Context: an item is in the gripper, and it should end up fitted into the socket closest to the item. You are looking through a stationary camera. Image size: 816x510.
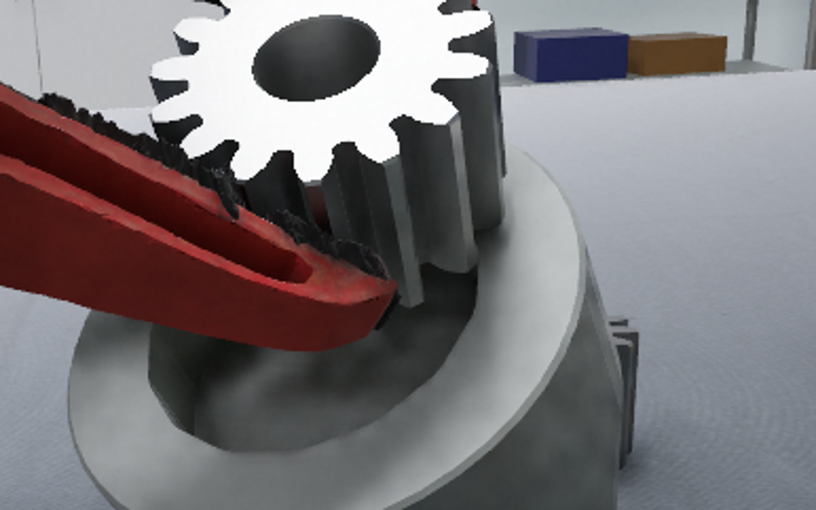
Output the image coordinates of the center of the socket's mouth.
[305, 306]
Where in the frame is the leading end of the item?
[348, 203]
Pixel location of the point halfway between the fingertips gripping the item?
[420, 177]
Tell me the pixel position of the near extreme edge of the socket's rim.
[362, 428]
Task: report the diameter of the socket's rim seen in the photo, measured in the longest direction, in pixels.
353
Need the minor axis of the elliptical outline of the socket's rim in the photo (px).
239
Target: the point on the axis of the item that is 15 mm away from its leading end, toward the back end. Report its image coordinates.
[330, 120]
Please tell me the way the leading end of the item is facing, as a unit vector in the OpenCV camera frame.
[0.23, 0.58, 0.78]
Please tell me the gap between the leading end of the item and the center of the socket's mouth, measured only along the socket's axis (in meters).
0.0055
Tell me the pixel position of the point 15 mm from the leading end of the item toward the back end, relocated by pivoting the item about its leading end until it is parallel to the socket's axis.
[309, 120]
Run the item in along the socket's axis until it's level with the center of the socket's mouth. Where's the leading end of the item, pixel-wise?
[361, 231]
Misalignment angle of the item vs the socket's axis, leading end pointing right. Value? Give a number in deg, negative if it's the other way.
-9
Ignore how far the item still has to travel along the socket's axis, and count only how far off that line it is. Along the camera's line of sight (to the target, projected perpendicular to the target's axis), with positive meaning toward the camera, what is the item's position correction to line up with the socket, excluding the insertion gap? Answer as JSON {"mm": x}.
{"mm": 8.4}
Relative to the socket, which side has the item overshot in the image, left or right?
Right
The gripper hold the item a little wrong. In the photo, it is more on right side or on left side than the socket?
Right side
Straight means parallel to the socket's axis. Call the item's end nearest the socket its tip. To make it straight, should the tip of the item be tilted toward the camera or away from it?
The tip should be tilted 7° toward the camera.
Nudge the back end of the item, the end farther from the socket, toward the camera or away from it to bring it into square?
Away from it
